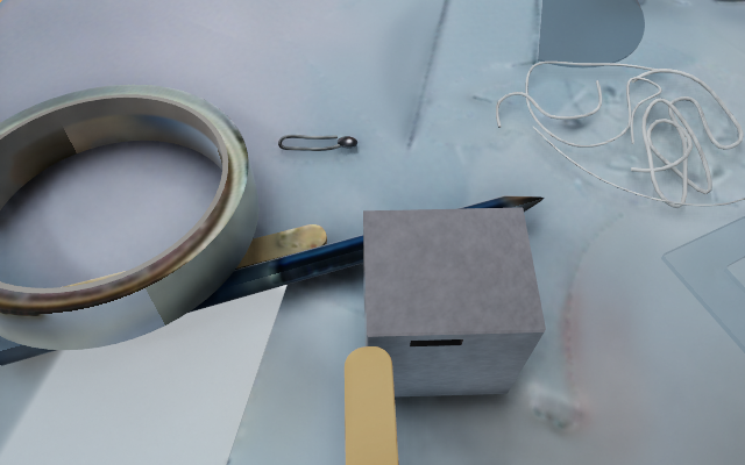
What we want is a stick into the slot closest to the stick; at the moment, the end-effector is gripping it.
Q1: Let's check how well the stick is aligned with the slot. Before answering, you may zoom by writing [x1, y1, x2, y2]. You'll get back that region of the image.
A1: [170, 115, 520, 465]
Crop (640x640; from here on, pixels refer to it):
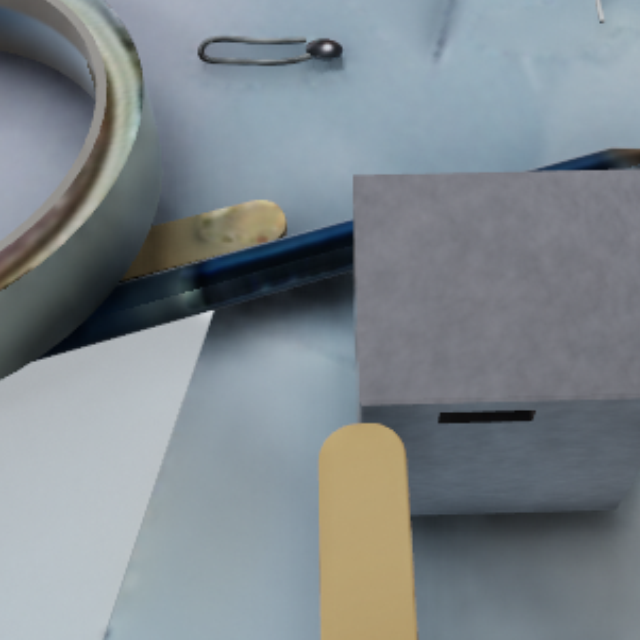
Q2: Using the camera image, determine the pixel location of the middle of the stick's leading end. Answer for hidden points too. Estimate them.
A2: (361, 426)
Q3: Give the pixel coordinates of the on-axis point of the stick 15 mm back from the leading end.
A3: (366, 556)
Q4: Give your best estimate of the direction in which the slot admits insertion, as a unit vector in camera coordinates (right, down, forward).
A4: [-0.03, -0.85, 0.53]
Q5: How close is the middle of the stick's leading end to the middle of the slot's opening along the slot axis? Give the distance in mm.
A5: 2 mm
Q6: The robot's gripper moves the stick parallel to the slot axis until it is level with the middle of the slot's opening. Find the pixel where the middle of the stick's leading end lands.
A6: (360, 408)
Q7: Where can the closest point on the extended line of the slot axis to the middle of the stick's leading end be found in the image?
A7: (488, 434)
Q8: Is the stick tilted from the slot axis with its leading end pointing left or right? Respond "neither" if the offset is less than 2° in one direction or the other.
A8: neither
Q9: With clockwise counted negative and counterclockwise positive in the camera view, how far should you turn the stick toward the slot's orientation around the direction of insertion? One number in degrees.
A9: -7°
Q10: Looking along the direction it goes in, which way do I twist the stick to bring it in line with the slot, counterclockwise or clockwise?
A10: Twist it 7° clockwise.
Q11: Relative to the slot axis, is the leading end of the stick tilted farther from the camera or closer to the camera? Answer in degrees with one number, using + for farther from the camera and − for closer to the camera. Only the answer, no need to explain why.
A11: 6
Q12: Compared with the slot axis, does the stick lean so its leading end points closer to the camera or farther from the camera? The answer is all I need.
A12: farther
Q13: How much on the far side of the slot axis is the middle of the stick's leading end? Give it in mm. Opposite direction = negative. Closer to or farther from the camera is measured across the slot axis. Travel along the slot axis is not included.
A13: -4
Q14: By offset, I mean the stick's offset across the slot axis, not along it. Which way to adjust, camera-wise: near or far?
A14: Far.
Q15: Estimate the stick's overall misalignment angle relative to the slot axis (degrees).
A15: 6°
